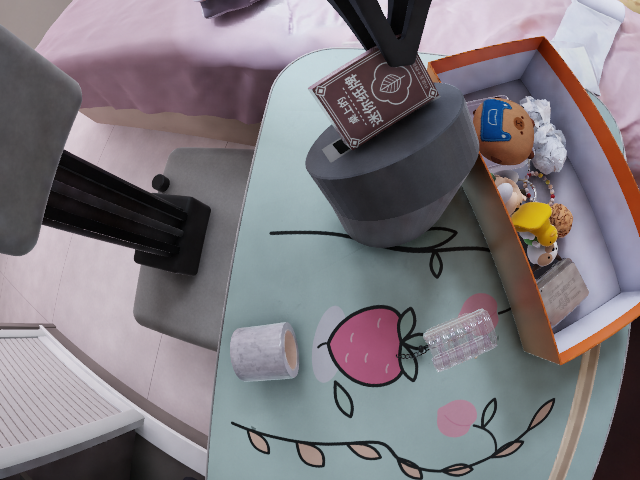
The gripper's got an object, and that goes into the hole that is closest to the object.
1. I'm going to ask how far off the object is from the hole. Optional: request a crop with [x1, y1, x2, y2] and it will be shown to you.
[270, 0, 540, 270]
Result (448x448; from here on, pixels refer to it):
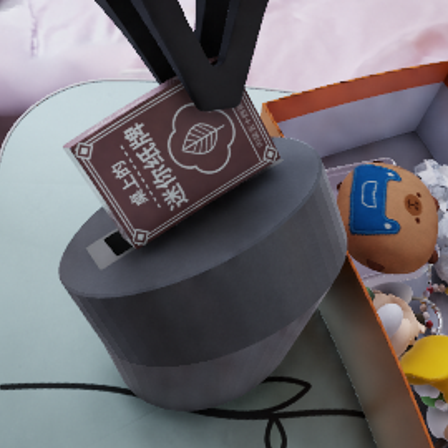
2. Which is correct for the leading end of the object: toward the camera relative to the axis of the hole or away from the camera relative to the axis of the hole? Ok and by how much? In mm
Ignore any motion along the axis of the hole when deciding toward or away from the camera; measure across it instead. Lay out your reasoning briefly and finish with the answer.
Leading end at [201, 197], hole at [182, 203]
Gap along the axis ≈ 2.8 mm
Pushed straight in, it lands at [205, 204]
Its miss has a component of 10.9 px toward the camera
Scale that way ≈ 1.02 px/mm
Offset = 10.9 / 1.02 = 10.7 mm
So: 10.7 mm toward
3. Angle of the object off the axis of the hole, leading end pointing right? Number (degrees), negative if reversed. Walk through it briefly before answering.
Leading end at [201, 197]
30 mm back along its center line: [159, 125]
If it were straight, that would be at [163, 124]
The difference has a component of 4.1 px left
At about 2.95 px/mm, that's 4.1 / 2.95 = 1.4 mm
Its rear end leans asin(1.4 / 30) = 3° that way, so its leading end points right
So: 3
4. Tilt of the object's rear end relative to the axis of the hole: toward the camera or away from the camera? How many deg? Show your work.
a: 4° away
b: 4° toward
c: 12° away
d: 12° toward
If it were straight, the object would be seen about 68° from end-on
It's seen about 72° from end-on
Its rear end leans 72 - 68 = 4° away from the camera, so its leading end points toward the camera
So: a
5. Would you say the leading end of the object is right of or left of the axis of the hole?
Right
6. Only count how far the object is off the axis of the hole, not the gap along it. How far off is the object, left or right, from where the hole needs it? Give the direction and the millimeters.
7.3 mm right
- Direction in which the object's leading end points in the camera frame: [0.55, 0.69, 0.48]
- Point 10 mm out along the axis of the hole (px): [170, 181]
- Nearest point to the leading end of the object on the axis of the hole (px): [179, 197]
